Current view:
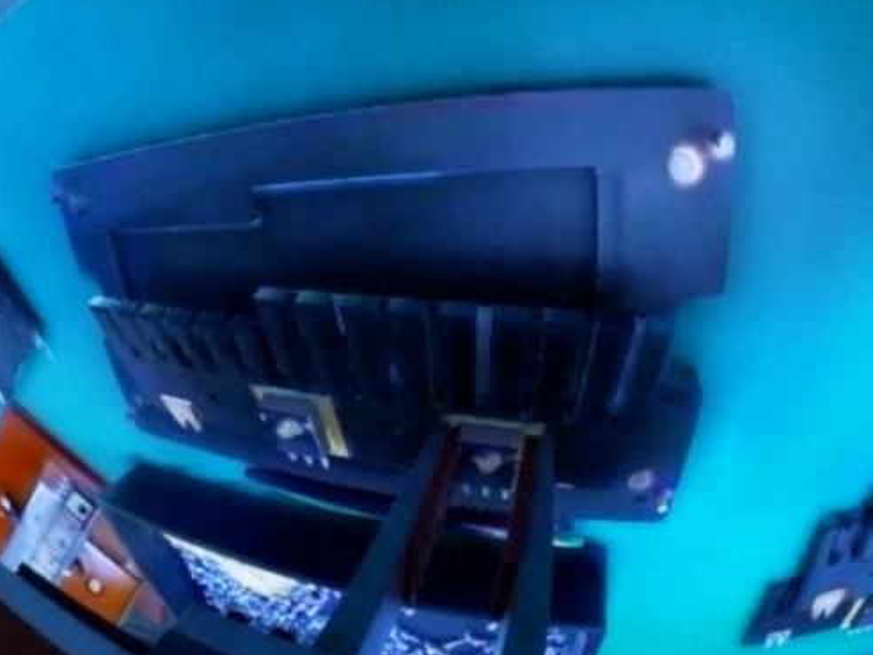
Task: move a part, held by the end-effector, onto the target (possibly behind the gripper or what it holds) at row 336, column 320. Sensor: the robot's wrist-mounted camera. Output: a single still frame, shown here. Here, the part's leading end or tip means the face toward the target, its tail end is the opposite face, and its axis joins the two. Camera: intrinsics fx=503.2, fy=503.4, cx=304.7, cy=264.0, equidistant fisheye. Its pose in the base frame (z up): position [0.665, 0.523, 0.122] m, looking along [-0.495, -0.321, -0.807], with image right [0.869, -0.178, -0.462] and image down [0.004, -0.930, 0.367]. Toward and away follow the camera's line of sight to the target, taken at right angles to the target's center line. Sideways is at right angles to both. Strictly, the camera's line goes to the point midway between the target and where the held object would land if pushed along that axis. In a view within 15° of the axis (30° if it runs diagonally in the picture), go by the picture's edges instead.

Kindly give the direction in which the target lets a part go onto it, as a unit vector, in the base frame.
[0.00, 0.00, -1.00]
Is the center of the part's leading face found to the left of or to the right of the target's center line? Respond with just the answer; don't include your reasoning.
Right
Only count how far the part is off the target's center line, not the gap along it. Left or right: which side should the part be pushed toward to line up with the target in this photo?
left
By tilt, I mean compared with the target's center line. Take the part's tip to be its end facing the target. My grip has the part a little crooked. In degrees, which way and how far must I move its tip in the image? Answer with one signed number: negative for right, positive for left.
-11.1°
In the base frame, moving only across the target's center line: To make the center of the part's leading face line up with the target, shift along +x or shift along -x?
-x
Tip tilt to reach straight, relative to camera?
10.0° away from the camera.
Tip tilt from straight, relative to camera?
10.0° toward the camera.
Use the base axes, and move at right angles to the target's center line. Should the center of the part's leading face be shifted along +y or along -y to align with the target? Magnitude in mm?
+y, 6.8 mm
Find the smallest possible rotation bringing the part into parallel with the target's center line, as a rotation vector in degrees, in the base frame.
[-15, -2, 0]
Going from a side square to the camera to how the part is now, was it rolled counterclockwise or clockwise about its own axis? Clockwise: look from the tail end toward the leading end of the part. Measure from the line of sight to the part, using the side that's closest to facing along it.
Counterclockwise
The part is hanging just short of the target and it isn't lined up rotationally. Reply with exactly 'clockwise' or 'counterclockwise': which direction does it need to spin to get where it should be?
counterclockwise
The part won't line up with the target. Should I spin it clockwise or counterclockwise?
Spin it 3.9° counterclockwise.
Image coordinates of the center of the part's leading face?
(333, 385)
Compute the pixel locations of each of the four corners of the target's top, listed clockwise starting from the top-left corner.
(49, 170), (734, 87), (664, 523), (137, 430)
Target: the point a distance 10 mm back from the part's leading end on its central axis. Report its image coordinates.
(320, 415)
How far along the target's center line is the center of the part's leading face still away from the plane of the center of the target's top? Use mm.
13.4 mm
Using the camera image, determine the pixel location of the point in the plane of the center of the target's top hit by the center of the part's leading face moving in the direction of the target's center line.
(353, 359)
